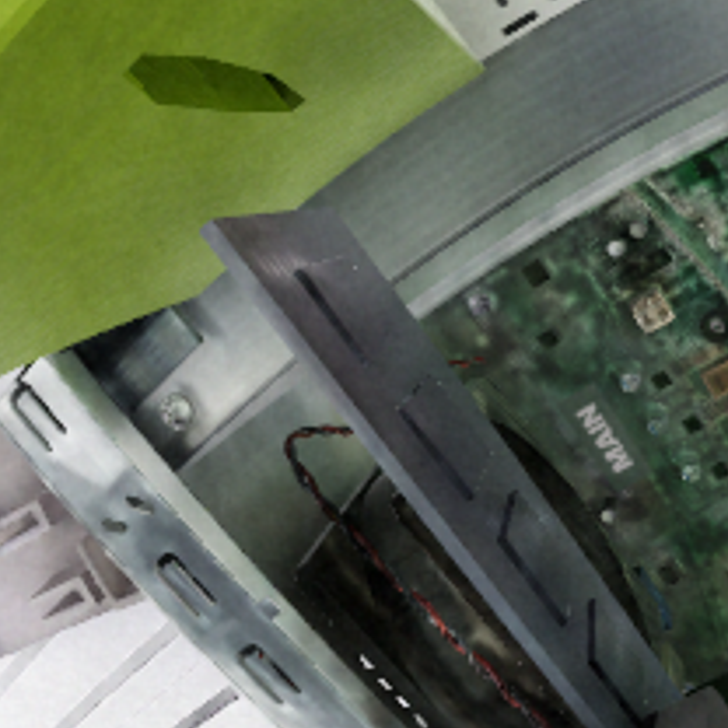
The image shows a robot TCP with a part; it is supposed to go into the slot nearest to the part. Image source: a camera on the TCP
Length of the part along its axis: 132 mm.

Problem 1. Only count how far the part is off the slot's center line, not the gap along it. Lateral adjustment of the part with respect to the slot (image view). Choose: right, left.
Right

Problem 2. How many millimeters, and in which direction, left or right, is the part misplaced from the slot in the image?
3.1 mm, left

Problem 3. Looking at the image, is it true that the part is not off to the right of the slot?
Yes

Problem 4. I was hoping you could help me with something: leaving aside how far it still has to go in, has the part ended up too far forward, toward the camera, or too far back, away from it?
back
